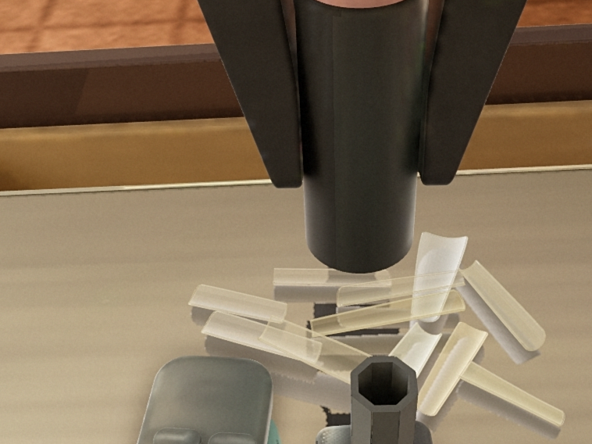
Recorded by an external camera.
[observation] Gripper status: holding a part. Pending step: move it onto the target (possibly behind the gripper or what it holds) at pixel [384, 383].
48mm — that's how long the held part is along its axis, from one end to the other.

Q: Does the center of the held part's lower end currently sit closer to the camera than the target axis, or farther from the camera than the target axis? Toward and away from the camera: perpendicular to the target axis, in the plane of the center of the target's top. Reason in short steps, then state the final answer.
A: Bottom at (359, 234), target at (384, 383)
Gap along the axis ≈ 31.6 mm
Pushed straight on, it lands at (359, 352)
Its miss has a component of 30.2 px farther from the camera
Scale that way ≈ 4.47 px/mm
Offset = 30.2 / 4.47 = 6.8 mm
Answer: farther
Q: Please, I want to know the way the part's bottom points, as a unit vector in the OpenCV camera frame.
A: [0.05, 0.69, 0.72]
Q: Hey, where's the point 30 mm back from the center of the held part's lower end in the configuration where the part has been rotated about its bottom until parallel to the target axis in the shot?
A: (359, 73)
